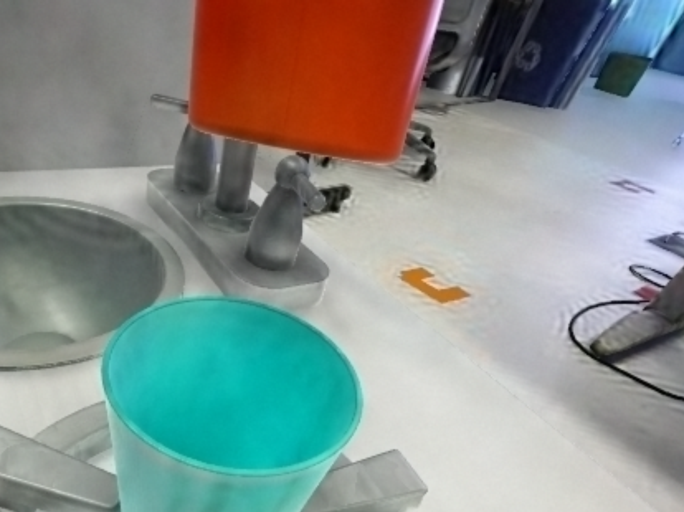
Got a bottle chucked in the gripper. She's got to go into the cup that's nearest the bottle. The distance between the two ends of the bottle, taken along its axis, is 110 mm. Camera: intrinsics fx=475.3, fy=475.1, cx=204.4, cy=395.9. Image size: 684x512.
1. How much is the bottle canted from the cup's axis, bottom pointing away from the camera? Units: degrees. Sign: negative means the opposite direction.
-14
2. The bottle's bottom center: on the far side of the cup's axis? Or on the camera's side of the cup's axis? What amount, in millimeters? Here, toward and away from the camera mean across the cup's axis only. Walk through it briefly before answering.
Bottom at [290, 146], cup at [234, 368]
Gap along the axis ≈ 33.2 mm
Pushed straight in, it lands at [251, 311]
Its miss has a component of 58.3 px away from the camera
Scale that way ≈ 2.98 px/mm
Offset = 58.3 / 2.98 = 19.6 mm
Answer: 19.6 mm to the far side
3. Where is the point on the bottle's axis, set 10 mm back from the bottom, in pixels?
[305, 75]
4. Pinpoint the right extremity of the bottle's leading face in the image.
[394, 165]
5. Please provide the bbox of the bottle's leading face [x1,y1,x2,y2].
[186, 128, 395, 166]
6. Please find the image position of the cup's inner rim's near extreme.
[211, 463]
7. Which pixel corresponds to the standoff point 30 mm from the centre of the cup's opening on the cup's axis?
[270, 210]
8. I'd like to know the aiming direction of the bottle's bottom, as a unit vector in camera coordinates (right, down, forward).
[-0.15, 0.85, 0.51]
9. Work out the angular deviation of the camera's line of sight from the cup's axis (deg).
50
